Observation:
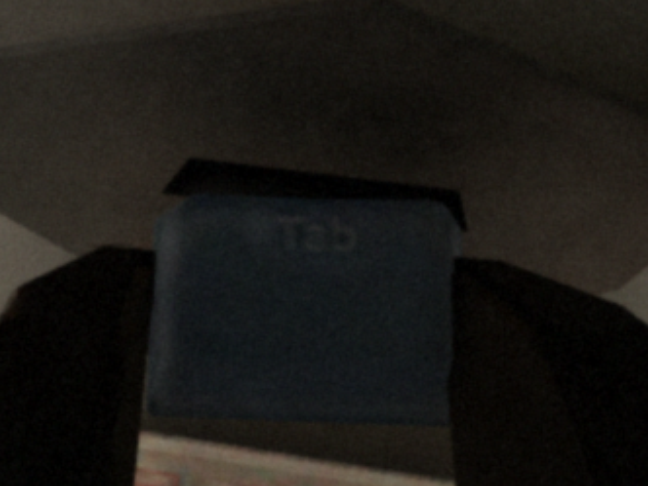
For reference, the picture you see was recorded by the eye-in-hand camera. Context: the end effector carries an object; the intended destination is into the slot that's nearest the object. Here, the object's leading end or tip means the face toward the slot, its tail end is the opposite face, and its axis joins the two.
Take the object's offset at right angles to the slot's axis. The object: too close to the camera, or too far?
Too close

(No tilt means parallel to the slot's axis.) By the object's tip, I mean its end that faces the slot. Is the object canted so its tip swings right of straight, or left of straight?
Left

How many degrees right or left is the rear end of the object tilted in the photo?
6° right.
